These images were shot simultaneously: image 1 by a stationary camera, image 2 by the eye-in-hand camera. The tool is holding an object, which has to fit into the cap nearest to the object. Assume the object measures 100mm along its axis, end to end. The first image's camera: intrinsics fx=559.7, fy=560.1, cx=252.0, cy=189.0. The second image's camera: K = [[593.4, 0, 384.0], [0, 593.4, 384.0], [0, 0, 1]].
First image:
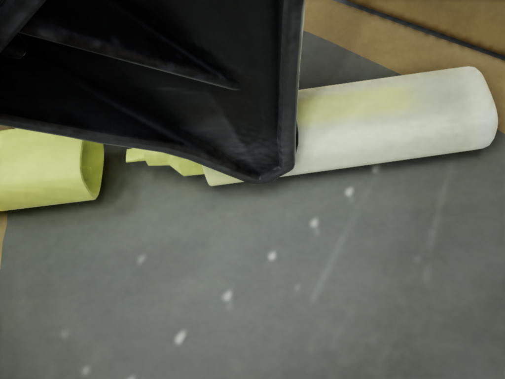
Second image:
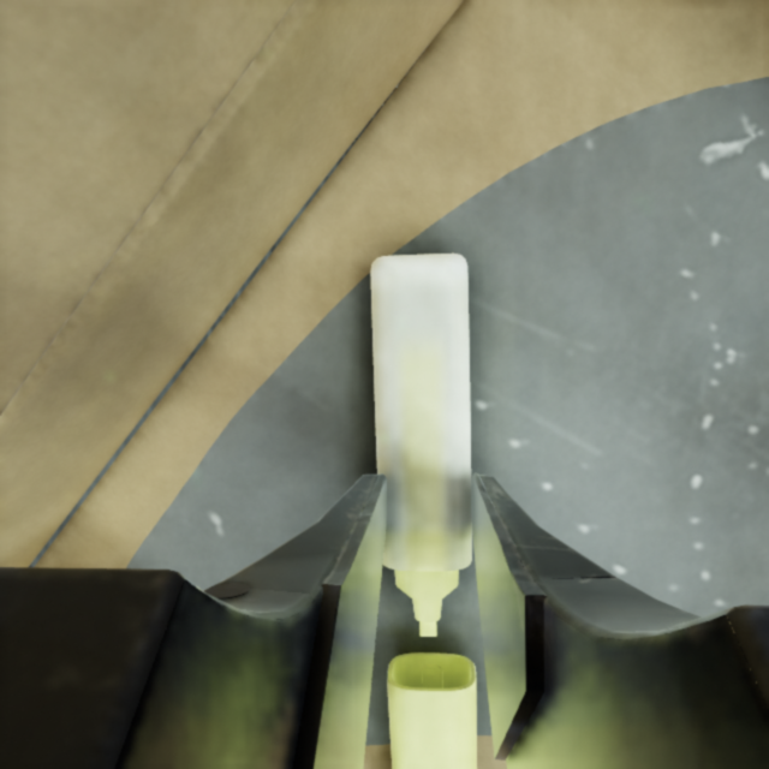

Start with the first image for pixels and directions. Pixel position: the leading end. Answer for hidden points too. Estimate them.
(126, 155)
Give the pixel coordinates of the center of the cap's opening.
(92, 158)
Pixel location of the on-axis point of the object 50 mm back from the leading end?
(301, 131)
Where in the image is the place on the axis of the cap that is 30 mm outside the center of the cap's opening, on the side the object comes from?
(196, 144)
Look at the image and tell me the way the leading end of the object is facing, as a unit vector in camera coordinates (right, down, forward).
[-0.99, 0.13, 0.10]
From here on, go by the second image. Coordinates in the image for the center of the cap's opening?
(431, 671)
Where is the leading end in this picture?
(428, 635)
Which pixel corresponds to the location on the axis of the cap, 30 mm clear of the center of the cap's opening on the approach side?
(427, 567)
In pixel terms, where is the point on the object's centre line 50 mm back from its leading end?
(423, 457)
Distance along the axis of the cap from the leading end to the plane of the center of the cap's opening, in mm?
9 mm
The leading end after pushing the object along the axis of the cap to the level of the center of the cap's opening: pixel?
(429, 667)
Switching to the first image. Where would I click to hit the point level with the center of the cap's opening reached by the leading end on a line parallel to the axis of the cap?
(94, 160)
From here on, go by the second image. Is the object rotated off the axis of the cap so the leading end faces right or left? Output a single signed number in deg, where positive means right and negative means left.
-1
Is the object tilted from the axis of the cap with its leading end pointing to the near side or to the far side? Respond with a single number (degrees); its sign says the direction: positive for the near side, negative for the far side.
-1
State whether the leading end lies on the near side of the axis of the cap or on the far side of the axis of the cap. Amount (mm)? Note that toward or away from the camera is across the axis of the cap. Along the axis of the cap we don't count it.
Far side, 2 mm
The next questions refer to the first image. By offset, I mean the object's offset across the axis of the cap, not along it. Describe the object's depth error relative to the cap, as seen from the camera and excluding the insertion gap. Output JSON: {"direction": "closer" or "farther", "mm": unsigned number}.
{"direction": "farther", "mm": 2}
